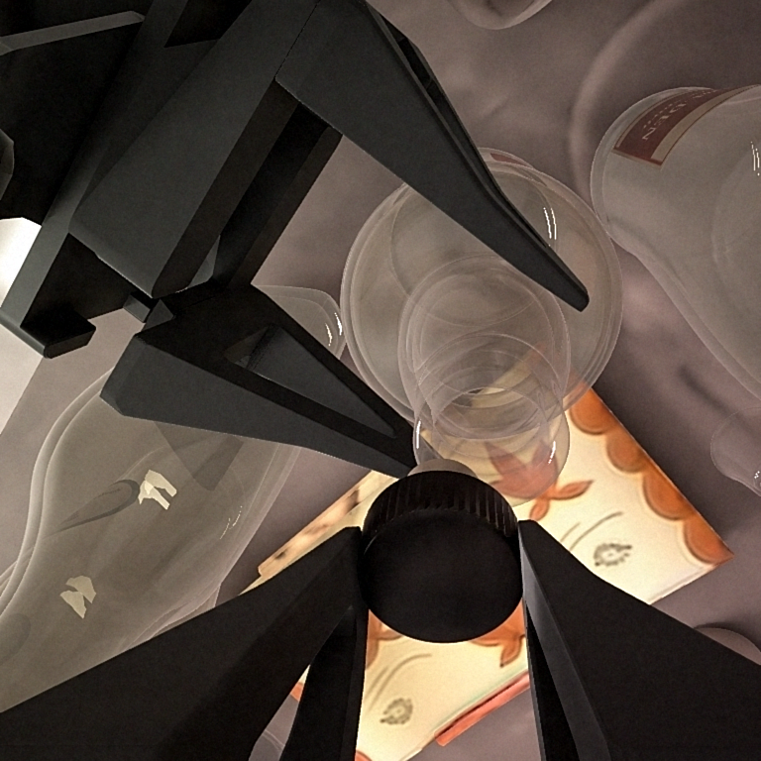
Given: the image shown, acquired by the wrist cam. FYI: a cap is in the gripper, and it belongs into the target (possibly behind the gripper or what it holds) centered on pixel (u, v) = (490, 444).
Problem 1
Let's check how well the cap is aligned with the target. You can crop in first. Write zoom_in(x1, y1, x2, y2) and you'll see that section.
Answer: zoom_in(190, 351, 600, 761)
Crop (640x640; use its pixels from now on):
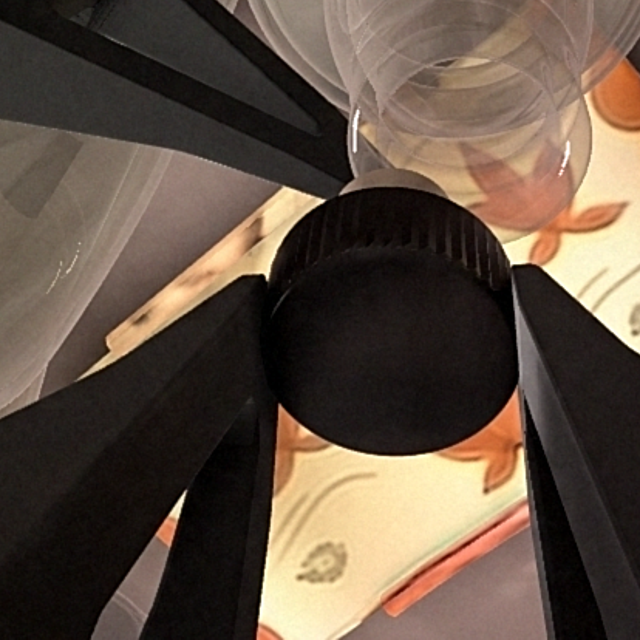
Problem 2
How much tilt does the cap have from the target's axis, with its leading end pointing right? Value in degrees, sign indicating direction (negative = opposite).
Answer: -0.2
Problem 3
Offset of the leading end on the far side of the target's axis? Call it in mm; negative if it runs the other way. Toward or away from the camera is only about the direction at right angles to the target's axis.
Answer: 9.2
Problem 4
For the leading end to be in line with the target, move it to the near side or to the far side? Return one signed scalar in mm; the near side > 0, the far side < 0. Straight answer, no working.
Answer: 9.2
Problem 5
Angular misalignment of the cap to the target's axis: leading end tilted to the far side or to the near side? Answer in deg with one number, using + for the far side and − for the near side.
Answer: -4.1
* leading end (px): (393, 216)
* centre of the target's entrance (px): (468, 146)
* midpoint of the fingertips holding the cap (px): (391, 319)
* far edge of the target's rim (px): (469, 228)
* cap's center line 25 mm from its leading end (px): (389, 345)
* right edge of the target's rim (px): (564, 145)
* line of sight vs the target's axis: 25.7 degrees
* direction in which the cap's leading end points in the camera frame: [0.09, -0.42, 0.90]
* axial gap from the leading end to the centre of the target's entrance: 1.1 mm
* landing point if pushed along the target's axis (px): (393, 212)
